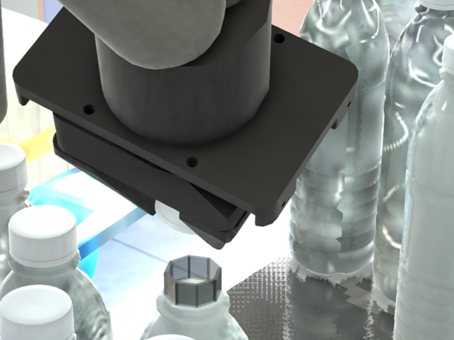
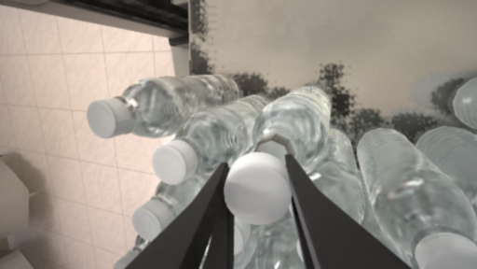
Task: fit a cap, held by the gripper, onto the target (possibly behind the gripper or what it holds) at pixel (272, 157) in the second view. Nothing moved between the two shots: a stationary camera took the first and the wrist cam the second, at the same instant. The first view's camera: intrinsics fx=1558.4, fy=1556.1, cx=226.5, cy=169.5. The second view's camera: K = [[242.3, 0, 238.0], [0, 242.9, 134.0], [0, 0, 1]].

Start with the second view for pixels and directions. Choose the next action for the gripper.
Tilt the cap's back end 13° left, pivoting on its leading end. Shift the cap 1.6 mm up in the image. Then guide it straight on.
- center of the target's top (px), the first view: (192, 270)
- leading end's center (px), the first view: (190, 211)
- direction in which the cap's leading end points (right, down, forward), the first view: [-0.18, 0.78, 0.60]
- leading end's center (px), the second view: (258, 180)
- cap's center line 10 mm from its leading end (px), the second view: (257, 191)
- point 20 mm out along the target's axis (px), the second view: (262, 171)
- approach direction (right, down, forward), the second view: [0.35, -0.24, 0.90]
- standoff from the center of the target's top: 27.7 mm
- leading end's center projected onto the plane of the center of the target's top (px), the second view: (272, 160)
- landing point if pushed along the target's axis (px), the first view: (190, 271)
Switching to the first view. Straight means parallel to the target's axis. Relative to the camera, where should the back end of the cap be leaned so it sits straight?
Away from the camera
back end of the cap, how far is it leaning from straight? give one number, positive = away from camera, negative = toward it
-9°
